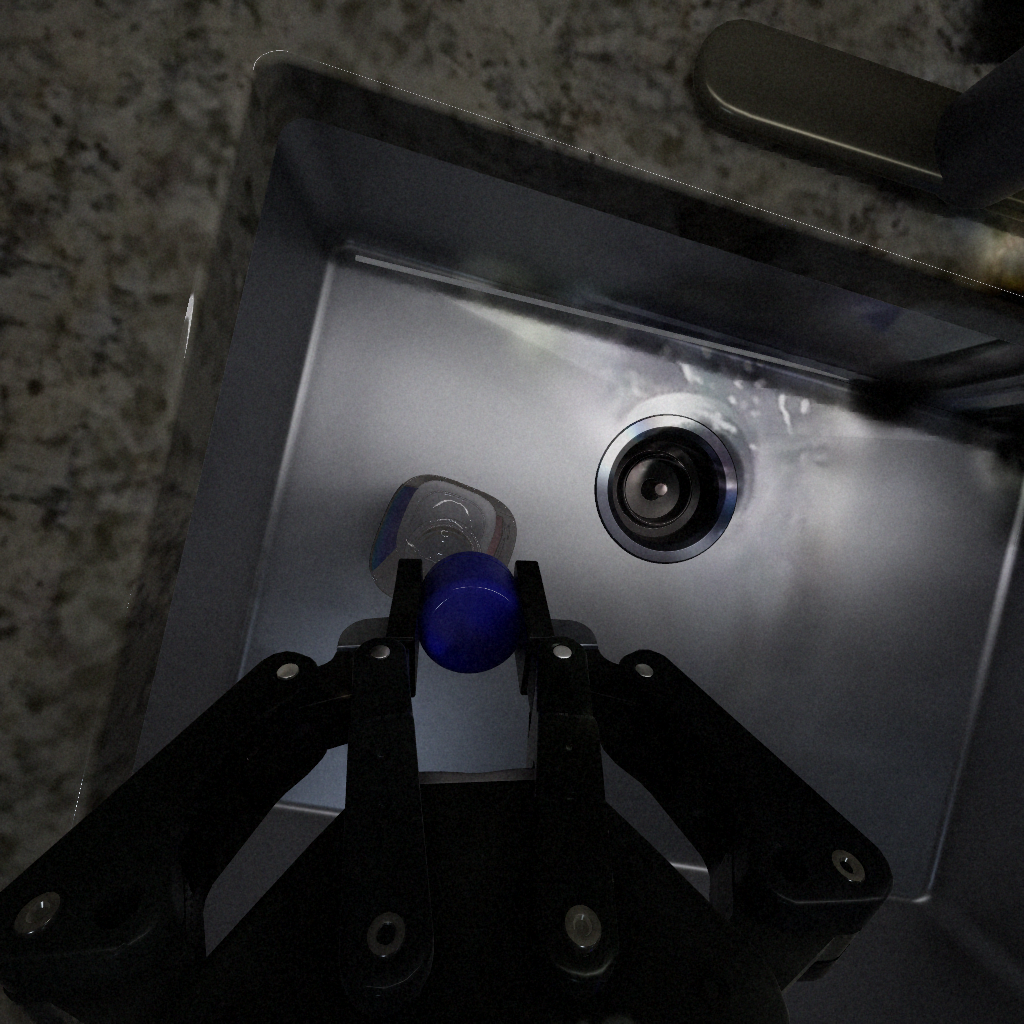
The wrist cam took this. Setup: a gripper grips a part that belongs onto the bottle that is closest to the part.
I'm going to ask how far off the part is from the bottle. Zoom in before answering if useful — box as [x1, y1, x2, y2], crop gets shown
[410, 470, 590, 650]
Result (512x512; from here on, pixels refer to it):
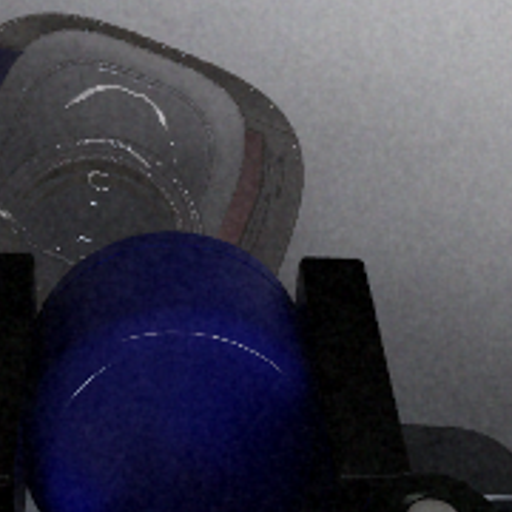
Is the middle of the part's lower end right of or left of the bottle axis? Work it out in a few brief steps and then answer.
Leading end at (168, 358), bottle at (91, 264)
Gap along the axis ≈ 30.6 mm
Pushed straight on, it lands at (160, 311)
Its miss has a component of 68.3 px right
Scale that way ≈ 7.51 px/mm
Offset = 68.3 / 7.51 = 9.1 mm
So: Right
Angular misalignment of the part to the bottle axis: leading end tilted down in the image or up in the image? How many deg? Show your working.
Leading end at (168, 358)
20 mm back along its center line: (174, 449)
If it were straight, that would be at (175, 399)
The difference has a component of 51.8 px down in the image
At about 9.93 px/mm, that's 51.8 / 9.93 = 5.2 mm
Its tail end leans asin(5.2 / 20) = 15° that way, so its leading end points up in the image
So: 15° up
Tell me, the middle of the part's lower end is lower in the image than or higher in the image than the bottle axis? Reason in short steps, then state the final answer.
Leading end at (168, 358), bottle at (91, 264)
Gap along the axis ≈ 30.6 mm
Pushed straight on, it lands at (160, 311)
Its miss has a component of 48.2 px down in the image
Scale that way ≈ 7.42 px/mm
Offset = 48.2 / 7.42 = 6.5 mm
So: Lower
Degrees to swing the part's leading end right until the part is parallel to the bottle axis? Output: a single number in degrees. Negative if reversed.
0
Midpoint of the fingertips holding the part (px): (170, 327)
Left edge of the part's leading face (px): (28, 361)
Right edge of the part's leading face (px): (304, 354)
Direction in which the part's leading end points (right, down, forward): [-0.11, -0.30, 0.95]
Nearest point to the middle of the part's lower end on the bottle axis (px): (86, 302)
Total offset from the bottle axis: 11.2 mm
